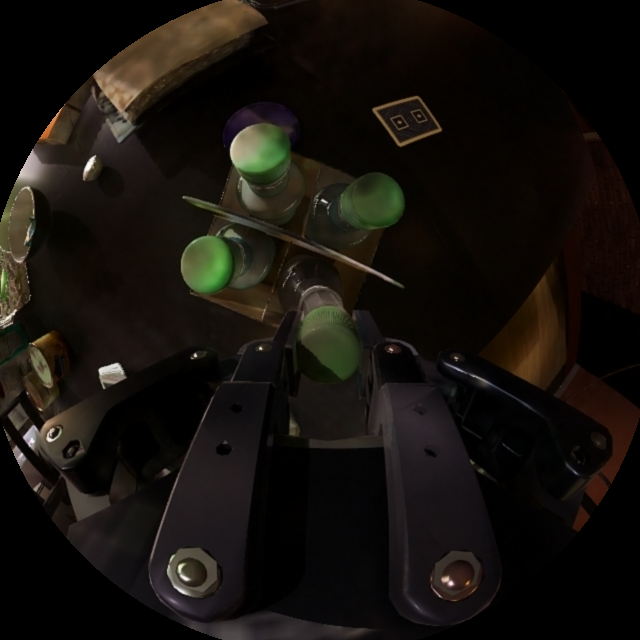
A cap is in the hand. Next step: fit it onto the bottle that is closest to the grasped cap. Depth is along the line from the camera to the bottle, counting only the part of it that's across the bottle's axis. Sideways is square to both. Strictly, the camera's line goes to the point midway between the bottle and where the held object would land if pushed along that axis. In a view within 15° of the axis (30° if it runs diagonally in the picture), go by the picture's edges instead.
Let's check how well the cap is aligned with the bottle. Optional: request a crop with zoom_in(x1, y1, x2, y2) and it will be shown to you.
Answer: zoom_in(260, 270, 370, 380)
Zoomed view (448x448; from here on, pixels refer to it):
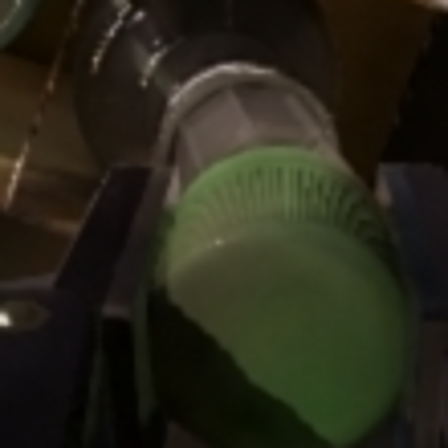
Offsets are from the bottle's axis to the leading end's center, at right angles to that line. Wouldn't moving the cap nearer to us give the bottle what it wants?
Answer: Yes
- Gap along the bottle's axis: 2.7 mm
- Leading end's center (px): x=278, y=254
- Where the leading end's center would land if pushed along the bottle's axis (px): x=274, y=245
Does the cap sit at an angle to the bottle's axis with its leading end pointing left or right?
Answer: Right
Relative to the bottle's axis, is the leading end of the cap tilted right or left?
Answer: Right
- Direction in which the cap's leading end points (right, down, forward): [0.03, -0.34, 0.94]
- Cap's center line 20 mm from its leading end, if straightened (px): x=317, y=337
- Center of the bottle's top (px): x=273, y=210
